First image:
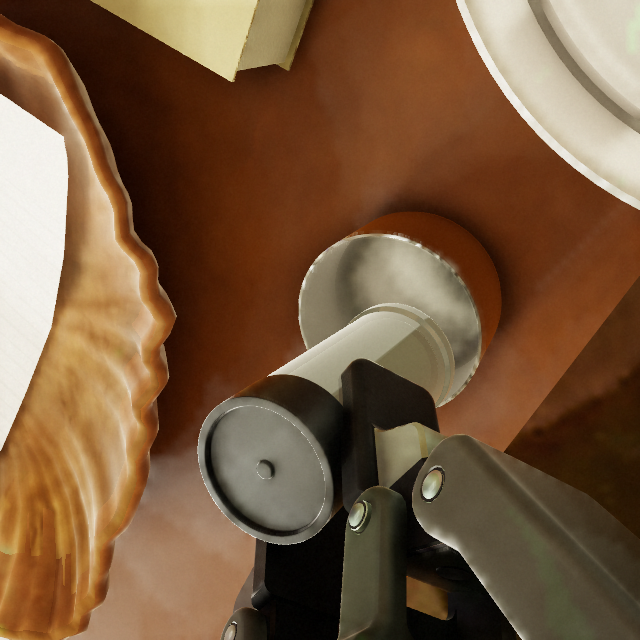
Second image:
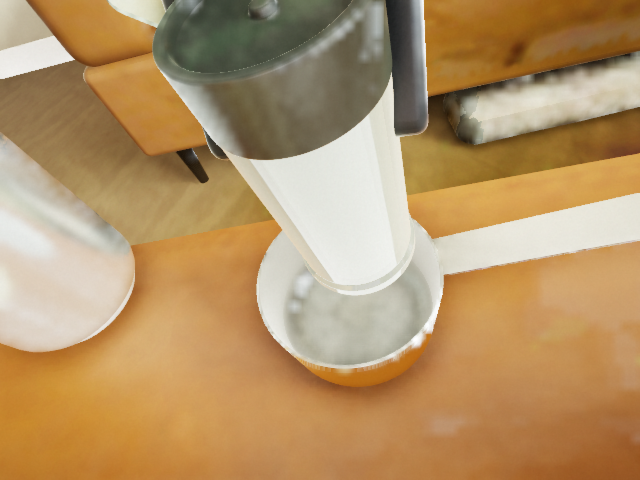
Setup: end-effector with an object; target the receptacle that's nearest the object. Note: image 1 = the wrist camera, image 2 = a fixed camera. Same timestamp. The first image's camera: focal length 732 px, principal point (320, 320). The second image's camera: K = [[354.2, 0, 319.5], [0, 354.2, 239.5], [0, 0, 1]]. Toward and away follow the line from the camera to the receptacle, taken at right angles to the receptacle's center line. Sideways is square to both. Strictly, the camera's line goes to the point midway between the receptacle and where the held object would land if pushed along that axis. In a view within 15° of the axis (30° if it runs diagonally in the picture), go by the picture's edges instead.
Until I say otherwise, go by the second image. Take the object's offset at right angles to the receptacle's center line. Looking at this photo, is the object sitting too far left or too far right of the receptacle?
It's sitting too far right.
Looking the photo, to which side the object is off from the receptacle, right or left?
Right
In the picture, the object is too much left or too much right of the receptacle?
Too much right
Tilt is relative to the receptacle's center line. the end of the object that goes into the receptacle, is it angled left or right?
right
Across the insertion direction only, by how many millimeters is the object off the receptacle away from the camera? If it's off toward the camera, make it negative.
+7.3 mm
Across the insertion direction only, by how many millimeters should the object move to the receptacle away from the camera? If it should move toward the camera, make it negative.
-7.3 mm
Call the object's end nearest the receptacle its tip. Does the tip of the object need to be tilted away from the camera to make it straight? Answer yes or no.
no
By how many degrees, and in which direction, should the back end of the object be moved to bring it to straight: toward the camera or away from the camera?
4°, away from the camera
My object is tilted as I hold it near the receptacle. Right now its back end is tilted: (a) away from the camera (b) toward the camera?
b
